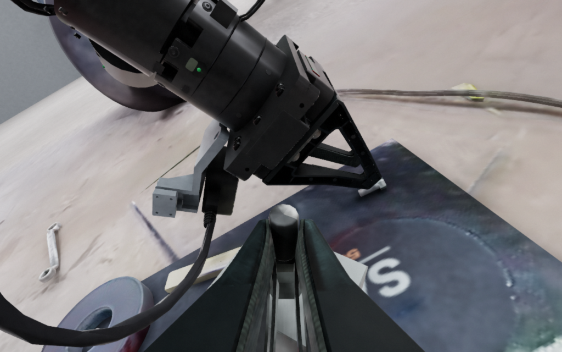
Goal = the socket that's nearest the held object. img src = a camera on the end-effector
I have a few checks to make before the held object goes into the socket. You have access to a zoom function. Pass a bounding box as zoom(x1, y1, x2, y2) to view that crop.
zoom(240, 180, 380, 320)
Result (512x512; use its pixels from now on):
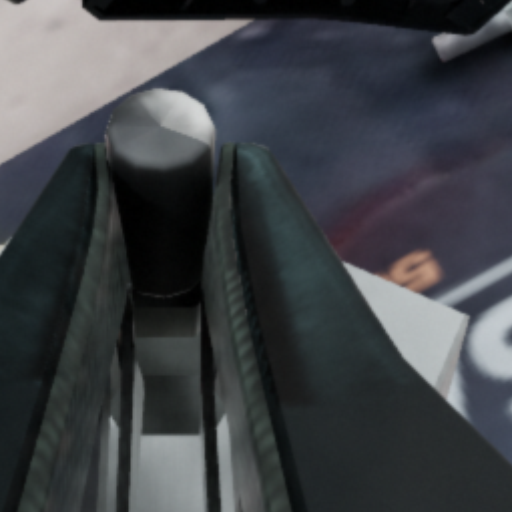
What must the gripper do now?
It's lined up and straight, so push it straight in.
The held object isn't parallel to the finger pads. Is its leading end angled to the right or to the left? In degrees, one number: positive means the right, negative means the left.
-1.5
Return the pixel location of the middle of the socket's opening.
(165, 366)
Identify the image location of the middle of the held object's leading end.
(162, 295)
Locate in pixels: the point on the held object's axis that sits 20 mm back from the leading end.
(163, 157)
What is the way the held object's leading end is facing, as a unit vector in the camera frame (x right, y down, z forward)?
[0.00, 0.75, 0.66]
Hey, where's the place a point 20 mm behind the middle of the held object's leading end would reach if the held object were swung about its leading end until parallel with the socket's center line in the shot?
(158, 155)
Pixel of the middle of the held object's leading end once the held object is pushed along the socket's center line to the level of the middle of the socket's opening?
(164, 380)
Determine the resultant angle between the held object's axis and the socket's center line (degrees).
1.3°
